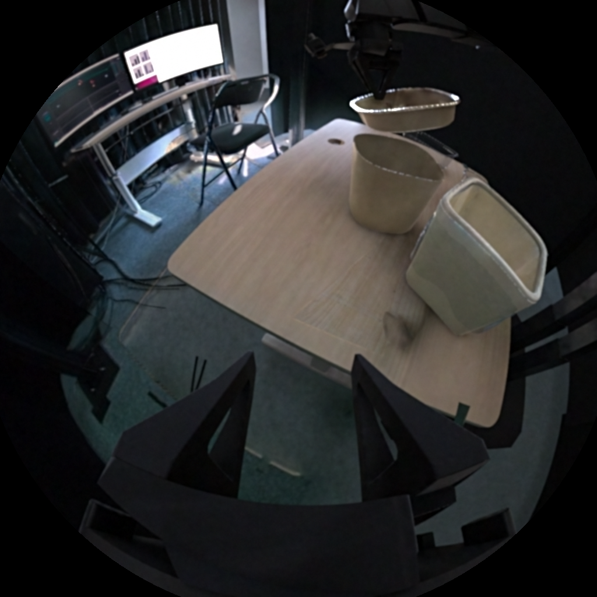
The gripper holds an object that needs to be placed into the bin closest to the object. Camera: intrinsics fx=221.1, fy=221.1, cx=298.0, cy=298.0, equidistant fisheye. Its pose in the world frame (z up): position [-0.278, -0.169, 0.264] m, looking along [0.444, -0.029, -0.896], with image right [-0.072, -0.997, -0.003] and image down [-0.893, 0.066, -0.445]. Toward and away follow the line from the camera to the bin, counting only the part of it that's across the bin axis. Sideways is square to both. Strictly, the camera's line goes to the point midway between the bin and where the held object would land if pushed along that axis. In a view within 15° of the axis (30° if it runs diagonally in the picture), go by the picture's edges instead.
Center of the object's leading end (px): (407, 118)
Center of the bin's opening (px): (399, 153)
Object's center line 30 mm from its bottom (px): (402, 100)
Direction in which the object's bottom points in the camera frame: [0.42, 0.49, 0.77]
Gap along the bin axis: 58 mm
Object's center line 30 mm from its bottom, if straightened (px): (411, 101)
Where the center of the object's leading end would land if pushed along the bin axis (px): (398, 150)

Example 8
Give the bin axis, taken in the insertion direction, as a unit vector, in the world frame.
[0.00, 0.00, -1.00]

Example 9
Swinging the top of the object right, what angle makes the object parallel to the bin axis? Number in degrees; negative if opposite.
24

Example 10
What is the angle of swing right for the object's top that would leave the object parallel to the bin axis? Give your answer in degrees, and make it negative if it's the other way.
24

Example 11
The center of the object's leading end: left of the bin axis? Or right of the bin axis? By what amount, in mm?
Left, 4 mm

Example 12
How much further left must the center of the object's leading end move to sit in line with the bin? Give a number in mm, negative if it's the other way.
-4

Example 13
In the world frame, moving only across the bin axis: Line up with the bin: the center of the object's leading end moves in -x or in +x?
-x

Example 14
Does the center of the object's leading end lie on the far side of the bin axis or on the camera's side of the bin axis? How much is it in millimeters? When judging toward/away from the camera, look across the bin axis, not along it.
Hard to tell from this view: somewhere between 2 mm to the camera's side and 17 mm to the far side. I'd look again from closer, or from another side.
